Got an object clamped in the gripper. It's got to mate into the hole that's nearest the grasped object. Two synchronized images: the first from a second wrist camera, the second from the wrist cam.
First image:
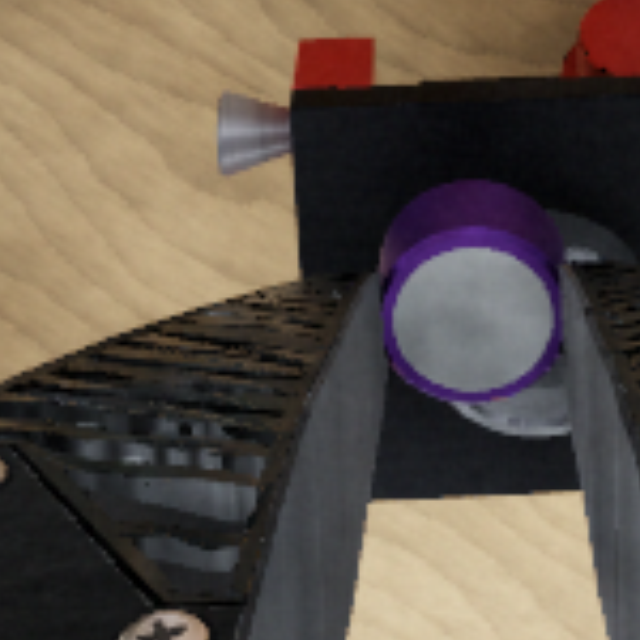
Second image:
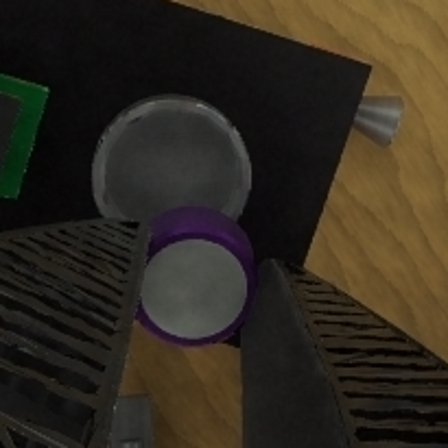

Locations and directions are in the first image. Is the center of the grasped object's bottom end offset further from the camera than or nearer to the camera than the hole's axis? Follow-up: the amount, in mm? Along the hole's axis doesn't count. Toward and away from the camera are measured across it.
11.0 mm nearer

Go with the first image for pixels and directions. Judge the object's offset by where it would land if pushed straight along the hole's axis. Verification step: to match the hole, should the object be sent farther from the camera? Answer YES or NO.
YES

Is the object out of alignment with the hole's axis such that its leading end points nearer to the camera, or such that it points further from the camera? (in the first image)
Further

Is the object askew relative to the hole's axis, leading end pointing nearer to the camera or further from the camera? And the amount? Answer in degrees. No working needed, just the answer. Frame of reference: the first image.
5.1° further

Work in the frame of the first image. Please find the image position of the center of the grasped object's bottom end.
[473, 262]

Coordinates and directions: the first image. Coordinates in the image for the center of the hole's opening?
[539, 342]

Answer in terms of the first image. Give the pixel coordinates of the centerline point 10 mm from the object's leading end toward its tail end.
[473, 320]

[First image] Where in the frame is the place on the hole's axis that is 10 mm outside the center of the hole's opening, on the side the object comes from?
[544, 411]

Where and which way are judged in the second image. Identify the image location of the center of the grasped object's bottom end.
[191, 263]

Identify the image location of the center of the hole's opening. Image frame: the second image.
[171, 178]

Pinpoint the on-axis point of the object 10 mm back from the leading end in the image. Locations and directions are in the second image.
[193, 289]

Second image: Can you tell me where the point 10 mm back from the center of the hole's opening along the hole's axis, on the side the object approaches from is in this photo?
[174, 193]

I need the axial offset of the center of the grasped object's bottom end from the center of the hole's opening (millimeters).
1.7

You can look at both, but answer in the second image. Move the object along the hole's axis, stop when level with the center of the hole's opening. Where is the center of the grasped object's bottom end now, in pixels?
[191, 260]

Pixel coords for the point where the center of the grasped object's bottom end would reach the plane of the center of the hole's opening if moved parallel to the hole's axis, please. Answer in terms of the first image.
[472, 251]
